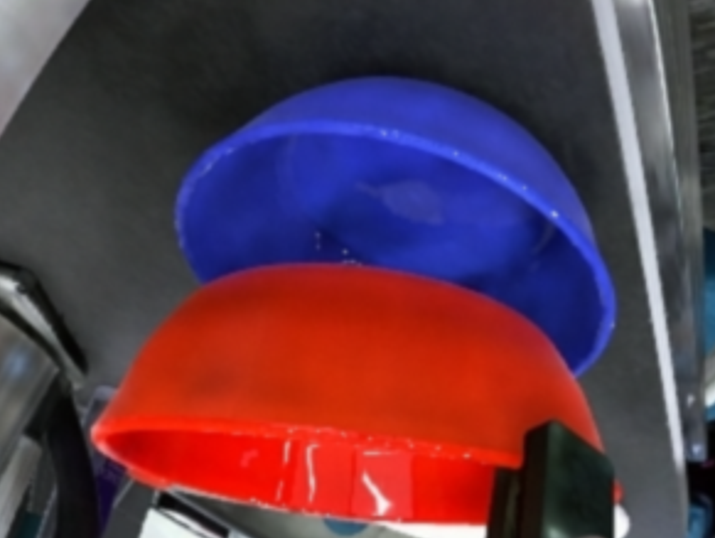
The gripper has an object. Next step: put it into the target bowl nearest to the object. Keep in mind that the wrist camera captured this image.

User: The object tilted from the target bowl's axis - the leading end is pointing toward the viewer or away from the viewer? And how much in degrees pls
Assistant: 7° toward
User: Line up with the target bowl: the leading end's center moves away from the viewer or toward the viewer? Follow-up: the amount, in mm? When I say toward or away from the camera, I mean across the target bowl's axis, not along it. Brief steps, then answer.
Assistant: Leading end at [368, 340], target bowl at [383, 298]
Gap along the axis ≈ 18.6 mm
Pushed straight in, it lands at [385, 287]
Its miss has a component of 11.0 px toward the viewer
Scale that way ≈ 1.73 px/mm
Offset = 11.0 / 1.73 = 6.4 mm
Answer: 6.4 mm away
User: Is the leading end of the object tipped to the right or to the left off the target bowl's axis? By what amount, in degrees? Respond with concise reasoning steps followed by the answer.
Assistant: Leading end at [368, 340]
30 mm back along its center line: [357, 443]
If it were straight, that would be at [340, 435]
The difference has a component of 18.8 px to the right
At about 3.72 px/mm, that's 18.8 / 3.72 = 5.1 mm
Its back end leans asin(5.1 / 30) = 10° that way, so its leading end points to the left
Answer: 10° left
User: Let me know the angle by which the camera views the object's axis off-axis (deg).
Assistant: 70
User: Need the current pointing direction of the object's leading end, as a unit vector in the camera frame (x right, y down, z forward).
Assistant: [0.02, -0.89, 0.45]
